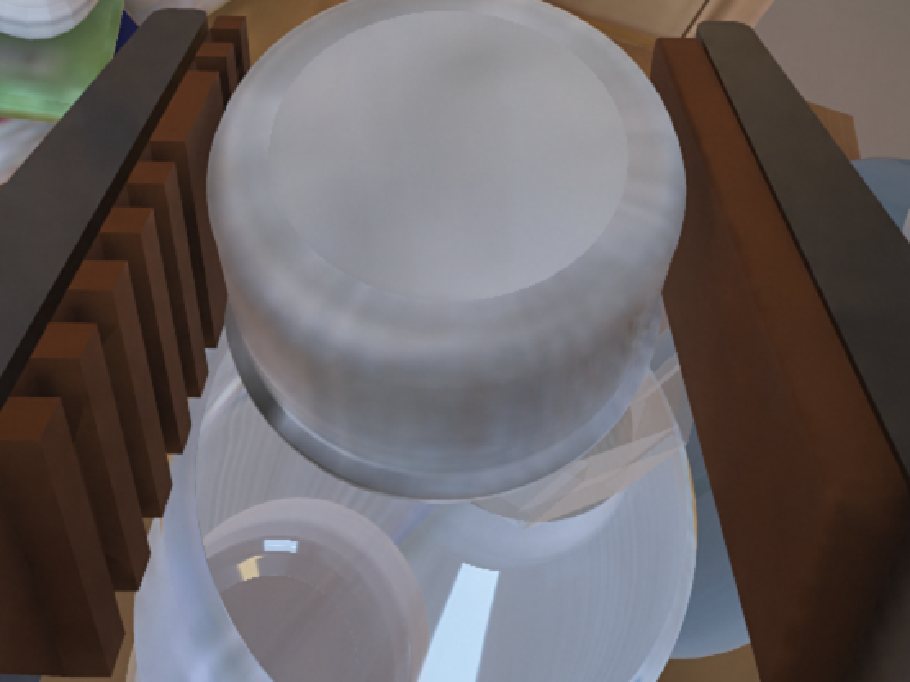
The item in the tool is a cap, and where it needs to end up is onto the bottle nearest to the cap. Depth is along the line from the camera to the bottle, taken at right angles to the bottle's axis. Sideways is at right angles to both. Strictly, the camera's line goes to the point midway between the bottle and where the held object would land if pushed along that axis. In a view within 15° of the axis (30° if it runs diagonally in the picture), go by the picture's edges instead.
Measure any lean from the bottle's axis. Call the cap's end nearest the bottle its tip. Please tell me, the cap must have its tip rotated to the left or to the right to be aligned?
To the left.
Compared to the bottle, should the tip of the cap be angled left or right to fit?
Left.
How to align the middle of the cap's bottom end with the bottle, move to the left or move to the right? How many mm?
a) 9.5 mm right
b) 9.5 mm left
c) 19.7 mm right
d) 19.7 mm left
a
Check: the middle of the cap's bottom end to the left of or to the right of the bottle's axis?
left
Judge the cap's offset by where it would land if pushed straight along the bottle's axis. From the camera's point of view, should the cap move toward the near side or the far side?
Toward the far side.
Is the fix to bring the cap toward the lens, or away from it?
Away from the lens, 7.9 mm.
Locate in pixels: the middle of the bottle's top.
(572, 320)
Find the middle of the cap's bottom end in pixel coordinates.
(444, 280)
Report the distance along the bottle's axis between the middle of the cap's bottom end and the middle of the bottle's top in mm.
6.1 mm
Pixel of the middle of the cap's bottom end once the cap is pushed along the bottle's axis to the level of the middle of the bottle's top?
(423, 317)
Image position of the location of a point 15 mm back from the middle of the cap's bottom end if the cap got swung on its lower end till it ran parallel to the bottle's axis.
(511, 165)
